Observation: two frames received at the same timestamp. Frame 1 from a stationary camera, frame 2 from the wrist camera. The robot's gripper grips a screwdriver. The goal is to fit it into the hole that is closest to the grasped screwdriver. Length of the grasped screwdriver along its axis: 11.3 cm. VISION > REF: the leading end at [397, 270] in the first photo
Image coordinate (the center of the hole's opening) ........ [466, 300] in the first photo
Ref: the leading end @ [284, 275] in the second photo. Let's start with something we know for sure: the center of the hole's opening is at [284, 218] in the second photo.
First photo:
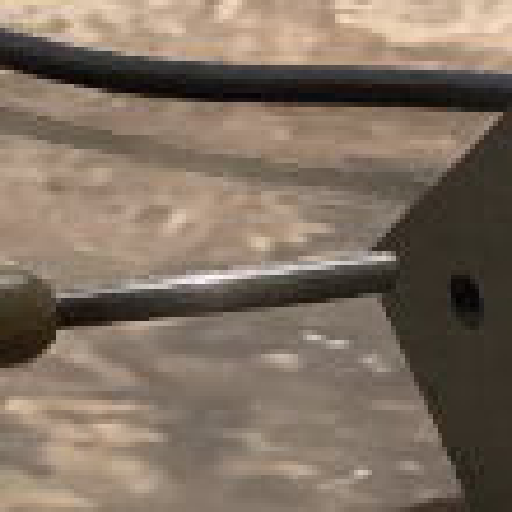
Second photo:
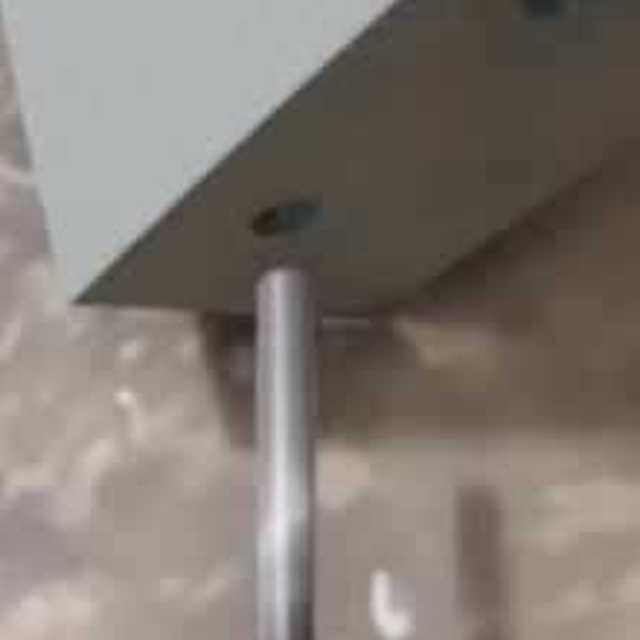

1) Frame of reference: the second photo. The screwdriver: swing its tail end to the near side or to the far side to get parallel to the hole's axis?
far side
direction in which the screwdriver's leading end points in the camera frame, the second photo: [-0.03, -0.97, 0.26]

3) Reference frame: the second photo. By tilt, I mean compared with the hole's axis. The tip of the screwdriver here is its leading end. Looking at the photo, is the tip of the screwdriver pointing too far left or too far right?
It's pointing too far right.

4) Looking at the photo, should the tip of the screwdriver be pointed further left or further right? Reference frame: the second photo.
It should be pointed further left.
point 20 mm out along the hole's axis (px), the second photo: [344, 420]
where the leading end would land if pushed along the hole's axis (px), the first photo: [458, 252]
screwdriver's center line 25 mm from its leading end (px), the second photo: [289, 561]

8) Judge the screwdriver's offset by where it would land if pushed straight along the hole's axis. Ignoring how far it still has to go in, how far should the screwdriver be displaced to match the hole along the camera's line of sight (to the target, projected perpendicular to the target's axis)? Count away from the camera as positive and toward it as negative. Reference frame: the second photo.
+5.2 mm

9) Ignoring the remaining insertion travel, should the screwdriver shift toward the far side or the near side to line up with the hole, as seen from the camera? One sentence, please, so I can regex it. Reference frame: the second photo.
It should shift toward the far side.
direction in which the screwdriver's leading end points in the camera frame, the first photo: [0.91, -0.12, 0.39]
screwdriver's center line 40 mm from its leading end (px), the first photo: [28, 315]
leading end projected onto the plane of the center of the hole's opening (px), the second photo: [261, 197]

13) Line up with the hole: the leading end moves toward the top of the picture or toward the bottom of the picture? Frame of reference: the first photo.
down
